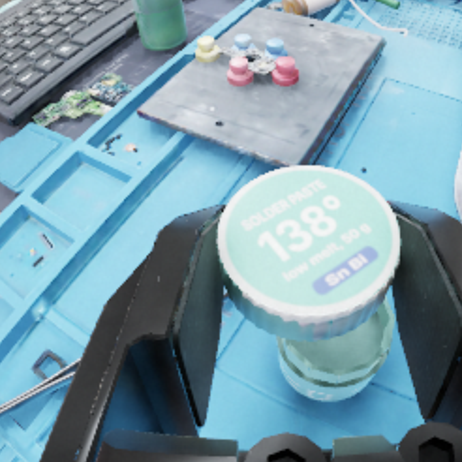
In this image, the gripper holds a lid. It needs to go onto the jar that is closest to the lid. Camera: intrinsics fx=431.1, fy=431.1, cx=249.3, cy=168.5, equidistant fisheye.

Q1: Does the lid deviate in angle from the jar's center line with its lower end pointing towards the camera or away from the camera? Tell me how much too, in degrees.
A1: 1 degree towards
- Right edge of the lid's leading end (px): (391, 274)
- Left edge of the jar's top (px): (280, 310)
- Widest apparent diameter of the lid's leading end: 169 px
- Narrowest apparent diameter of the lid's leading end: 144 px
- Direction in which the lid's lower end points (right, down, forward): [0.06, 0.70, 0.71]
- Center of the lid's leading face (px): (307, 262)
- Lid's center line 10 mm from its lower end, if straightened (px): (309, 237)
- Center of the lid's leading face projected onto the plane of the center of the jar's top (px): (302, 315)
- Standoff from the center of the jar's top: 29.2 mm
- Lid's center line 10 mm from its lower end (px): (309, 236)
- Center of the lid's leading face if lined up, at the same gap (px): (351, 267)
